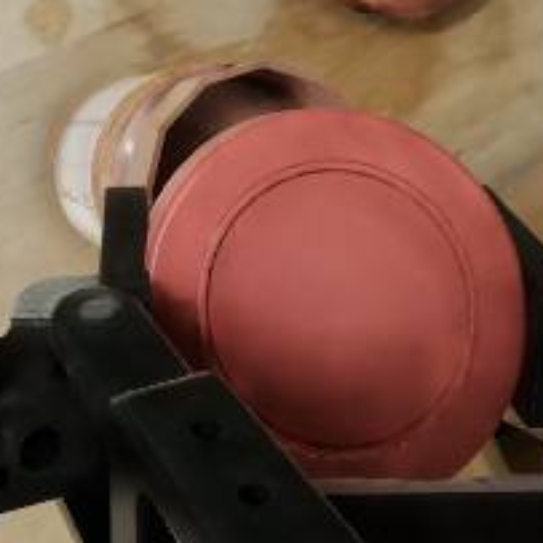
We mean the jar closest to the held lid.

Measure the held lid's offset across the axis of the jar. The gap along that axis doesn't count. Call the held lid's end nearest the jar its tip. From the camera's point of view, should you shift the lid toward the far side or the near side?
The far side
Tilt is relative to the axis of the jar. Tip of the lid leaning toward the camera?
No
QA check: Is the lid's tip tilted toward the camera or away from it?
The tip is tilted 14° away from the camera.
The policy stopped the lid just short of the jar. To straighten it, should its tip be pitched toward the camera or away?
Its tip should be pitched toward the camera.
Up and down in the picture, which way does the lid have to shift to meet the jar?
Up
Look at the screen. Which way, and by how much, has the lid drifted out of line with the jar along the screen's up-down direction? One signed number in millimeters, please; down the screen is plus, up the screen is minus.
+14.3 mm
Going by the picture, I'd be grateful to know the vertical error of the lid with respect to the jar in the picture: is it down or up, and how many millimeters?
Down, 14.3 mm
